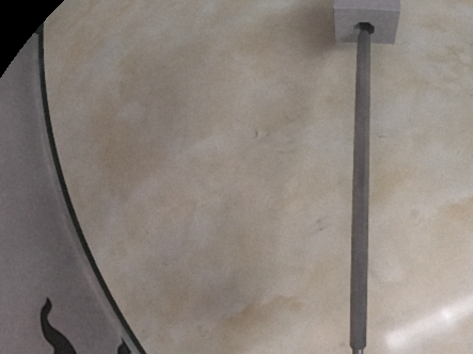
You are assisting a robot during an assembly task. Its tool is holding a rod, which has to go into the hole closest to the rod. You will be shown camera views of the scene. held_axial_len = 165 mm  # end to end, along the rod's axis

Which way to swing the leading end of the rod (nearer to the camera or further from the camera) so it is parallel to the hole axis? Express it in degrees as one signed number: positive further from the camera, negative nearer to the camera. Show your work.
If it were straight, the rod would be seen about 41° from end-on
It's seen about 41° from end-on
Its tail end leans 41 - 41 = 0°
Answer: 0
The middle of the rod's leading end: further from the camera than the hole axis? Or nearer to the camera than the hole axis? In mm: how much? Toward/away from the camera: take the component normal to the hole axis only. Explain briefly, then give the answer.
Leading end at (364, 31), hole at (363, 29)
Gap along the axis ≈ 3.6 mm
Pushed straight in, it lands at (364, 26)
Its miss has a component of 2.9 px nearer to the camera
Scale that way ≈ 1.63 px/mm
Offset = 2.9 / 1.63 = 1.8 mm
Answer: Nearer, 1.8 mm
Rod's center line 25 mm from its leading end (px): (363, 73)
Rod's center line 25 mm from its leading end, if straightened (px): (362, 73)
